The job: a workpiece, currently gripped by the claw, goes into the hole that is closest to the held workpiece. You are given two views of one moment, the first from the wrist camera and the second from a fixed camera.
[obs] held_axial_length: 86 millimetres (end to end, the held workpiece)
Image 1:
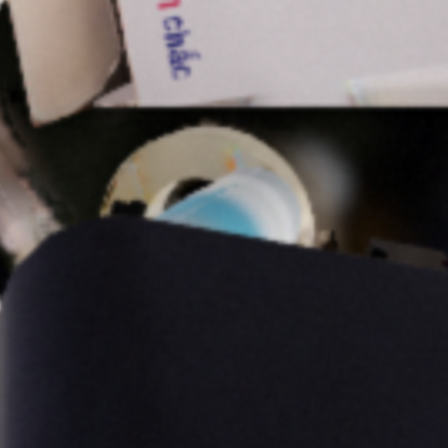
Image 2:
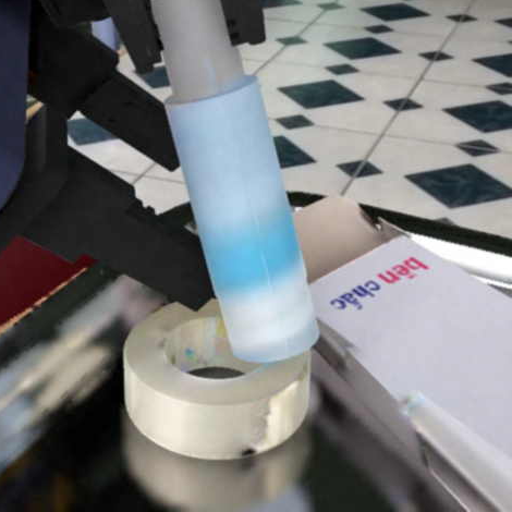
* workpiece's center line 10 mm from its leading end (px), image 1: [236, 227]
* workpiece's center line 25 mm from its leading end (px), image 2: [250, 245]
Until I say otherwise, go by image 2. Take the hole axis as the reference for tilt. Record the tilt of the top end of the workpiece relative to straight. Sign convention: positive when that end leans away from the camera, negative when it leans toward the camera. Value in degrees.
9°
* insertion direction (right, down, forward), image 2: [0.04, 0.90, 0.44]
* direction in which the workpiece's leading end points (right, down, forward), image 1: [0.46, -0.18, 0.87]
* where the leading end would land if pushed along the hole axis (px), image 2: [273, 373]
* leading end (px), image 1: [257, 212]
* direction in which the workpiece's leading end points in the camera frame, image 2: [0.28, 0.93, 0.25]
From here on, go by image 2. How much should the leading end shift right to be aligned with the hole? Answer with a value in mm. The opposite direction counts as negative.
-14.3
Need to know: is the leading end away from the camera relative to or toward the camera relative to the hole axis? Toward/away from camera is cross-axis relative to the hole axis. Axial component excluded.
toward
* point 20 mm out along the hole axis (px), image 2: [217, 279]
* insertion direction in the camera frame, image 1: [0.23, -0.02, 0.97]
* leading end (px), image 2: [275, 341]
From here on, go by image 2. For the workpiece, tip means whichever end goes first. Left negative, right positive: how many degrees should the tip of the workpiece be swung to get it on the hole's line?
-15°
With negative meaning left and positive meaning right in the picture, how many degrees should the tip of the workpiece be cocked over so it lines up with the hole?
-15°
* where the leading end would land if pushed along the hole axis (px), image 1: [265, 205]
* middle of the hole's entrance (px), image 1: [199, 237]
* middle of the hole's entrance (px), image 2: [216, 346]
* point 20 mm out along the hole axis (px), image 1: [175, 254]
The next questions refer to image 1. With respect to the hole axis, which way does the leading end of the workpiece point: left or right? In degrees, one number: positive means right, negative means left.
15
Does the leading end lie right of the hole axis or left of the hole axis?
right
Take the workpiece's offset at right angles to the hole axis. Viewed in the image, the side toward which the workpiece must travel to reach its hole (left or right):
Left
